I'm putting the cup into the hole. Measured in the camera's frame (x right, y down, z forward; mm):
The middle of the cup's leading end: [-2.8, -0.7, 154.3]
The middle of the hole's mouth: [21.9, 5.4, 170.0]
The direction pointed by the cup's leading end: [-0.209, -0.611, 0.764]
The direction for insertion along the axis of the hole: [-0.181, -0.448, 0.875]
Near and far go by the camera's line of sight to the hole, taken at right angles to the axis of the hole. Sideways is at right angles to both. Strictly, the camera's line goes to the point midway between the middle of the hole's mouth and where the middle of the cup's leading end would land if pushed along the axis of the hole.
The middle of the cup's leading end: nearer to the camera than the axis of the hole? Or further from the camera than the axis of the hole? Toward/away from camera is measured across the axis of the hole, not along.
nearer
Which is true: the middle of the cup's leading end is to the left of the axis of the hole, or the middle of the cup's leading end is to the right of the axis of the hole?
left
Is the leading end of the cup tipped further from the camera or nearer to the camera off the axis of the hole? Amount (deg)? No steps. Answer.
11° nearer
